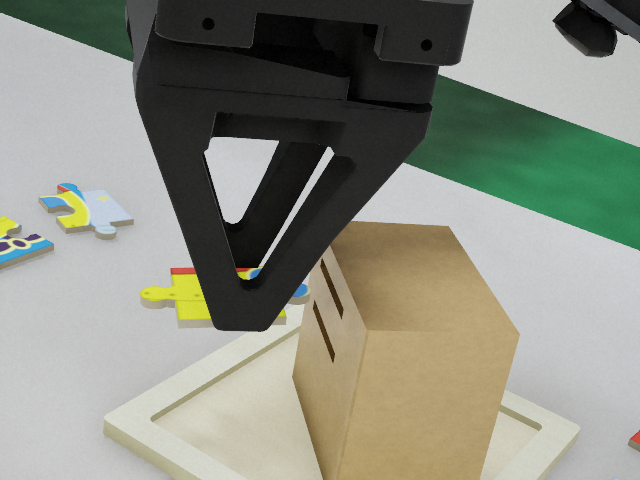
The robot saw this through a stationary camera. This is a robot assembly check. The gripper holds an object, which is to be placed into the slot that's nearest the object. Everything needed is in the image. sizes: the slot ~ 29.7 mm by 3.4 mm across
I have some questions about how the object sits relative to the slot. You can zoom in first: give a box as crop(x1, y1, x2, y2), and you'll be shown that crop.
crop(110, 140, 390, 420)
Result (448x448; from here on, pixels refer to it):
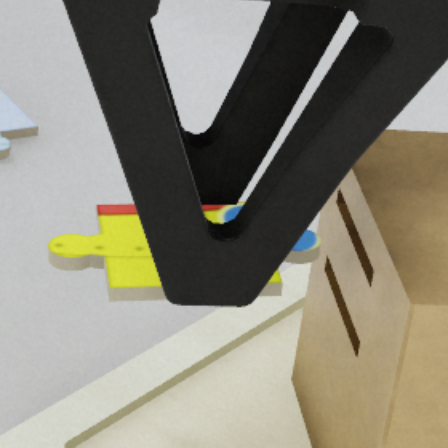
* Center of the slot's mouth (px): (354, 235)
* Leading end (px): (320, 245)
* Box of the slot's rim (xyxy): [336, 186, 373, 288]
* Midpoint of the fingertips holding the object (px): (198, 257)
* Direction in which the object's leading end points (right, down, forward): [0.98, -0.02, 0.21]
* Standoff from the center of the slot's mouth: 5.6 mm
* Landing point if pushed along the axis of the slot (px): (351, 246)
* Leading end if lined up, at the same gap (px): (323, 234)

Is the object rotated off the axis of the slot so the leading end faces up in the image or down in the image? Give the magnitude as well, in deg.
Up, 4 degrees

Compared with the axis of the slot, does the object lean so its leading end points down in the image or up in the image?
Up

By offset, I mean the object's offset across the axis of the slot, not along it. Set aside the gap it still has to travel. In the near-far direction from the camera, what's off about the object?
It's too far from the camera.

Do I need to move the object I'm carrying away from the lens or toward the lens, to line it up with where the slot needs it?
I need to move it toward the lens.

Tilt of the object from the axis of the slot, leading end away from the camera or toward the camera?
Toward

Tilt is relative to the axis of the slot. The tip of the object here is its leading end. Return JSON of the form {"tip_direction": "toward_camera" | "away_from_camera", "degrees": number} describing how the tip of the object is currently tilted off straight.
{"tip_direction": "toward_camera", "degrees": 2}
